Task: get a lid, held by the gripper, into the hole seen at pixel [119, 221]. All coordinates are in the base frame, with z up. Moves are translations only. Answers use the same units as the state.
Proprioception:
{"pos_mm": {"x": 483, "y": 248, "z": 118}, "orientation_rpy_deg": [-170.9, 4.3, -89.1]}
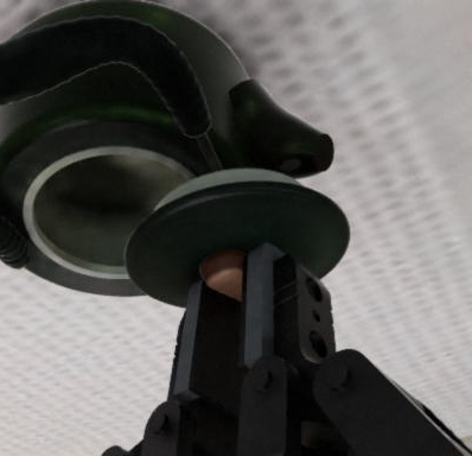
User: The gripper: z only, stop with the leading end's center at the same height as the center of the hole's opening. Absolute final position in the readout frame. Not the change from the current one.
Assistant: {"x": 483, "y": 248, "z": 103}
